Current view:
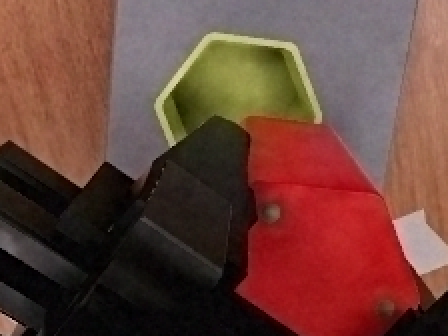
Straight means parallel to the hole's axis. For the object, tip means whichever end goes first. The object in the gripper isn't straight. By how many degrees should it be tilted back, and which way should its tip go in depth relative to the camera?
4°, tip toward the camera
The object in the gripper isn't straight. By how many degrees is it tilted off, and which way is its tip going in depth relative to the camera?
4°, tip away from the camera
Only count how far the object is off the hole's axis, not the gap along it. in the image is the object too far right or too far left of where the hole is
too far right
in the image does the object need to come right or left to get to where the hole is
left
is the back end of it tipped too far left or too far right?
left
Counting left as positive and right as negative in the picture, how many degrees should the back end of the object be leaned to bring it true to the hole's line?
-4°
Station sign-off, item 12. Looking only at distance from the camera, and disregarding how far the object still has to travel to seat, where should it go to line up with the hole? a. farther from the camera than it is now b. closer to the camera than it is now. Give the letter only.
b
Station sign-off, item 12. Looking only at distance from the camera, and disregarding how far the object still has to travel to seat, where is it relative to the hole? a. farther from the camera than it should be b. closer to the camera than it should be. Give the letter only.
a
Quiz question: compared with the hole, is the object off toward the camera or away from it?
Away from it
